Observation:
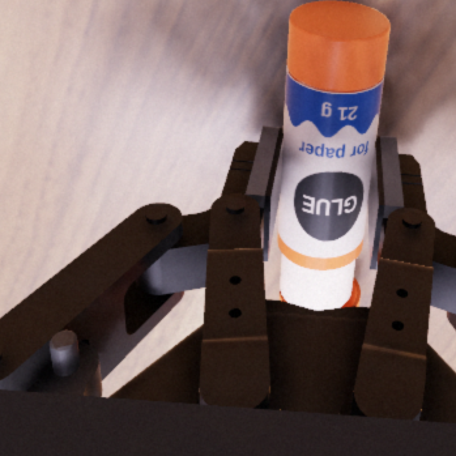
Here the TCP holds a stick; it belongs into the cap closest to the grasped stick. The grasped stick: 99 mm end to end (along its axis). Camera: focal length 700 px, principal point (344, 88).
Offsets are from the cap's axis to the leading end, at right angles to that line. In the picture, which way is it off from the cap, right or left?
left
